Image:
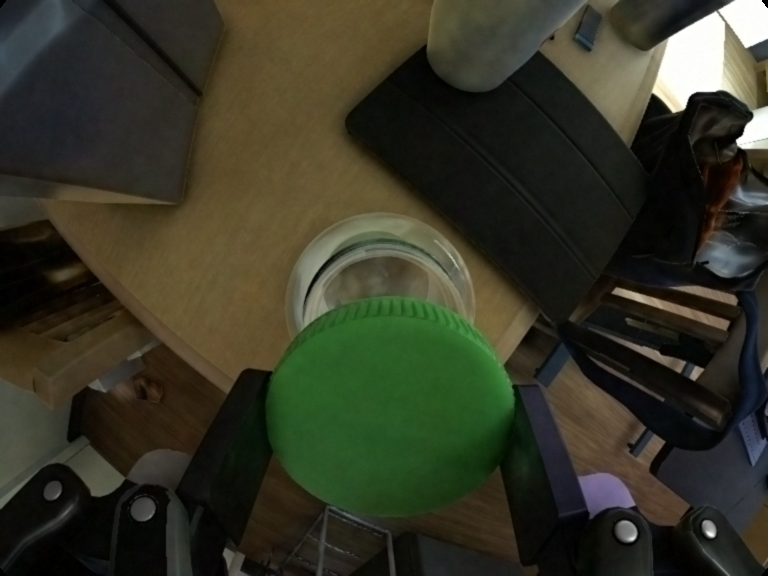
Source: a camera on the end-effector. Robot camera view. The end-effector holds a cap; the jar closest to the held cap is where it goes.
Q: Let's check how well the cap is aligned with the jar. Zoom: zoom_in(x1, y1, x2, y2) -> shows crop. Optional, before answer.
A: zoom_in(180, 160, 580, 560)
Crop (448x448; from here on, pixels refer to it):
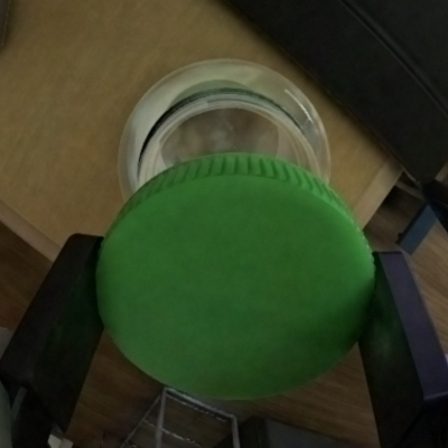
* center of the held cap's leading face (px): [234, 281]
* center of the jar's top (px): [231, 197]
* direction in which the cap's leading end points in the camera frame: [0.02, -0.20, 0.98]
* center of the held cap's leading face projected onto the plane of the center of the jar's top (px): [231, 255]
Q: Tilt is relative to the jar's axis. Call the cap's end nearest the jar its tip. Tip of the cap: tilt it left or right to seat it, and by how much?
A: Left by 5°
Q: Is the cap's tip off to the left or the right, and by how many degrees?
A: The right, 5°
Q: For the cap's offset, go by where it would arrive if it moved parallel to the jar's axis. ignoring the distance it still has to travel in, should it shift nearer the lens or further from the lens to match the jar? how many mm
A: nearer the lens, 15.8 mm
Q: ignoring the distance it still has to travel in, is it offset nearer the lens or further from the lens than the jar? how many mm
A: further from the lens, 15.8 mm
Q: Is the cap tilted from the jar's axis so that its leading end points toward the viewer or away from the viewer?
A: toward
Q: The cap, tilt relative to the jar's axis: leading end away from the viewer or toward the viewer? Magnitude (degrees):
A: 5° toward
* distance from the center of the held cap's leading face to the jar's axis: 15.9 mm
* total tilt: 7°
